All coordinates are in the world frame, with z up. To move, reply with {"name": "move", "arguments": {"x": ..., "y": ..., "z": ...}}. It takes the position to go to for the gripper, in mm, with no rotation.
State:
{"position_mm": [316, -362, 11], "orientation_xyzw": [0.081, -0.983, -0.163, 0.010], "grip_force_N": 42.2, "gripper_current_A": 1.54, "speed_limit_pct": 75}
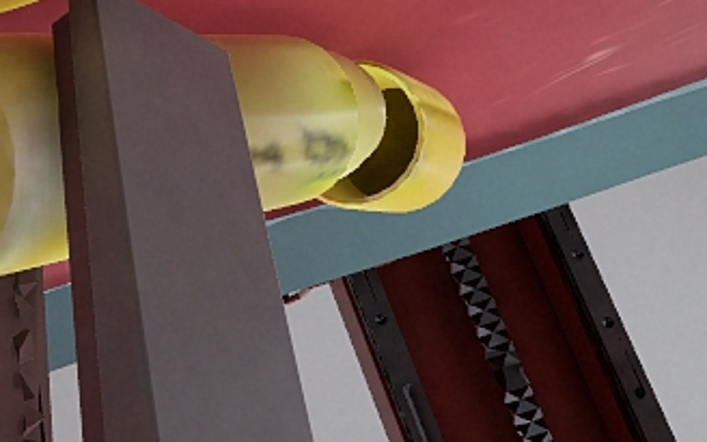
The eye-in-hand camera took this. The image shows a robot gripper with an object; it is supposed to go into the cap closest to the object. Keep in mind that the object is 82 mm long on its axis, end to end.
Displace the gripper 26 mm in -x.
{"name": "move", "arguments": {"x": 290, "y": -362, "z": 11}}
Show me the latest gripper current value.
1.54 A
